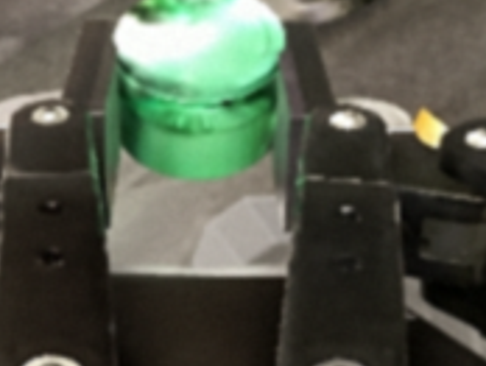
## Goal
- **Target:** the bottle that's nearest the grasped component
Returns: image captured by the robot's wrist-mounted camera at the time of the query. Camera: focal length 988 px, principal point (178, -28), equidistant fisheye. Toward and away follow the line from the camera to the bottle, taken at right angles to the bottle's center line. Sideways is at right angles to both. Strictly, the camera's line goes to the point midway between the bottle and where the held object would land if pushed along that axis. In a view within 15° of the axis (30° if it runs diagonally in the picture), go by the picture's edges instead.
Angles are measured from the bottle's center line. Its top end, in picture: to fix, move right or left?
left
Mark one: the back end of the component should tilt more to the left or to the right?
left
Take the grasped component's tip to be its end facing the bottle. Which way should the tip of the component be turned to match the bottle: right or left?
Right
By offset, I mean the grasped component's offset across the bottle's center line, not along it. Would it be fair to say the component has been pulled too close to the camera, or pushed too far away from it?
pushed
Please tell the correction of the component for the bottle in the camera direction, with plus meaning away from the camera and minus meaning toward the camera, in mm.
-6 mm
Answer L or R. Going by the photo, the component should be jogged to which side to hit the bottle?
L
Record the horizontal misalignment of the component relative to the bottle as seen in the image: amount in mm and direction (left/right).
6 mm right
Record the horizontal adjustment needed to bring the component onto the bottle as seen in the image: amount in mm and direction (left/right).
6 mm left
